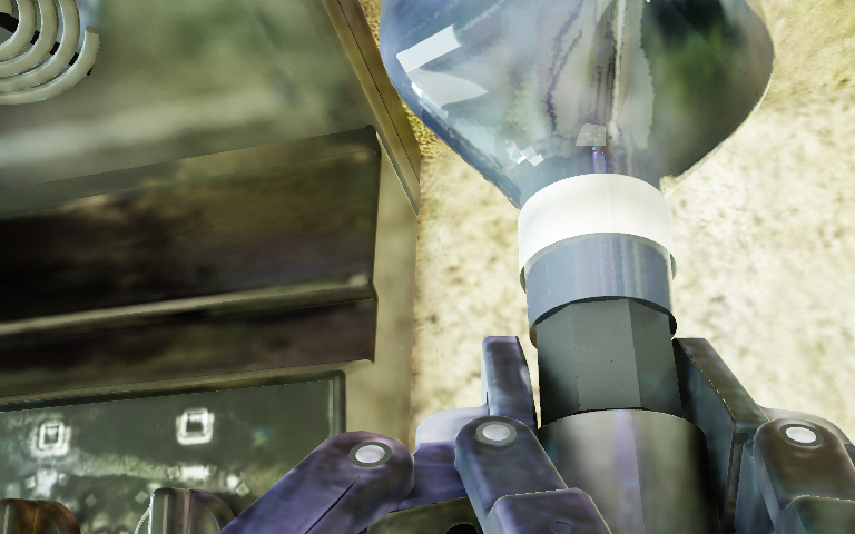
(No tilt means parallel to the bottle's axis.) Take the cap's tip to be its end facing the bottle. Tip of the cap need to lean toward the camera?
Yes
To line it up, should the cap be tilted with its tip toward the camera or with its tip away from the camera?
Tilt it 2° with its tip toward the camera.
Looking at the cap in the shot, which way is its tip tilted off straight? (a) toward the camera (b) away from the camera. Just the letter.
b
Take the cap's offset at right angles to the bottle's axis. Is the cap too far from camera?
No
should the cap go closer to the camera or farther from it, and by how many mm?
farther from the camera, 3.2 mm
